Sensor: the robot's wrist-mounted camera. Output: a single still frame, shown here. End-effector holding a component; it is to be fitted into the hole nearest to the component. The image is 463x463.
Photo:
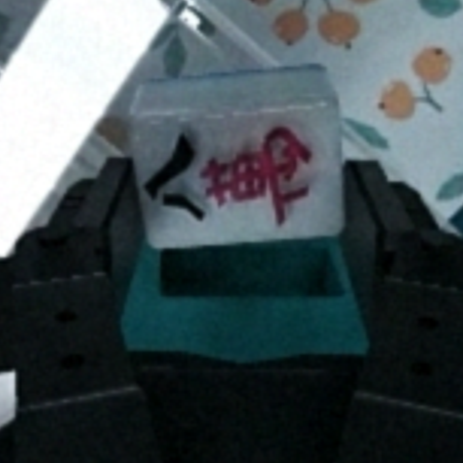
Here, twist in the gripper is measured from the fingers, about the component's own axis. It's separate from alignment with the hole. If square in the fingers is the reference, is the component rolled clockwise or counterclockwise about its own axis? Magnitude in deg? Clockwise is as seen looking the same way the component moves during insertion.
0 degrees
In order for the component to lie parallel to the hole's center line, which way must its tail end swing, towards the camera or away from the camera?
away
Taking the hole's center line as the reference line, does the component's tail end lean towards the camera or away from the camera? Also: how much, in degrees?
towards, 5 degrees
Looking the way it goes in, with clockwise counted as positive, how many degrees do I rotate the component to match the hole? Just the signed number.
-4
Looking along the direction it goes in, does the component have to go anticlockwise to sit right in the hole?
Yes
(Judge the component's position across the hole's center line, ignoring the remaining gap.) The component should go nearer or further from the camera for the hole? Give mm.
Further, 21.3 mm.
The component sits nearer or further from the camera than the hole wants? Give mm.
Nearer, 21.3 mm.
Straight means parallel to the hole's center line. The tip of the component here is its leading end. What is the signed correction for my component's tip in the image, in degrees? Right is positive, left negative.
-8°
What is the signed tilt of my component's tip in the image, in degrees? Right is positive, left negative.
8°
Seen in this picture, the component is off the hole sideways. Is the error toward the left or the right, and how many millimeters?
Toward the left, 1.4 mm
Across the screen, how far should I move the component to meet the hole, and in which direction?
1.4 mm to the right
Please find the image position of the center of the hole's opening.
(248, 270)
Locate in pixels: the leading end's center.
(245, 220)
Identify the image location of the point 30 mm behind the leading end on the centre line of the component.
(232, 100)
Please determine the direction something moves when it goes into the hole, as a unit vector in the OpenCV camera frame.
[-0.03, 0.94, 0.33]
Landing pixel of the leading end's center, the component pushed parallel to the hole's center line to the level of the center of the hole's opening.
(241, 315)
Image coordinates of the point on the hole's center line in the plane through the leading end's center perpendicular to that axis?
(252, 183)
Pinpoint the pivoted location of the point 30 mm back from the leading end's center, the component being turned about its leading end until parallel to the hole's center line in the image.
(251, 96)
